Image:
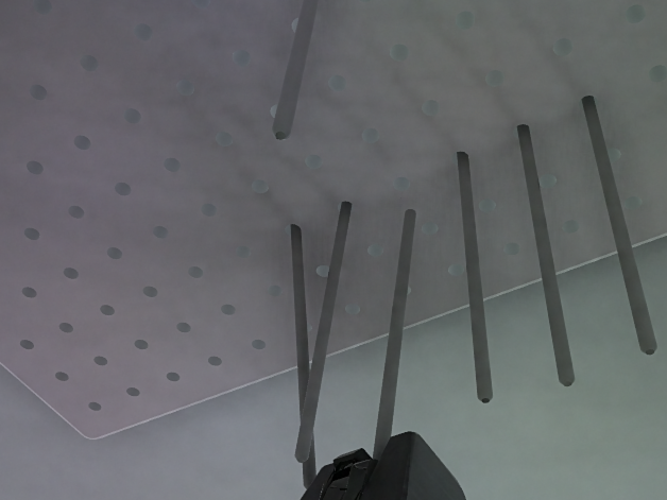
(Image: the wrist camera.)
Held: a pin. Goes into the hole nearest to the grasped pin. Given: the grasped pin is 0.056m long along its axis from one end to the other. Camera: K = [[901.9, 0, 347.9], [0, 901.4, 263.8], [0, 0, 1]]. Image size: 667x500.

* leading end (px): (410, 211)
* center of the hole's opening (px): (401, 183)
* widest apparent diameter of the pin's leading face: 11 px
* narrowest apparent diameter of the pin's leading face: 9 px
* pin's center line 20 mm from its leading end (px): (400, 297)
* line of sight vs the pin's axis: 34 degrees
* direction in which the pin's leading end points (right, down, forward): [0.12, -0.60, 0.79]
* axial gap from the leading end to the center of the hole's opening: 6.8 mm
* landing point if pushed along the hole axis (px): (411, 184)
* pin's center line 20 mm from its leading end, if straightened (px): (407, 306)
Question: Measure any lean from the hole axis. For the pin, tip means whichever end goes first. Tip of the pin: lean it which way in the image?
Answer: Left
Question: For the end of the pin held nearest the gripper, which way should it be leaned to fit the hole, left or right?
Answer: right
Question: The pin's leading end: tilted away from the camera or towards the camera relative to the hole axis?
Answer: away
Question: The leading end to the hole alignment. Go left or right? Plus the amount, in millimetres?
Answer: 1.5 mm left
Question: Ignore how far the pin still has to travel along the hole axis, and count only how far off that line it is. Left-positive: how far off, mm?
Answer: -1.5 mm
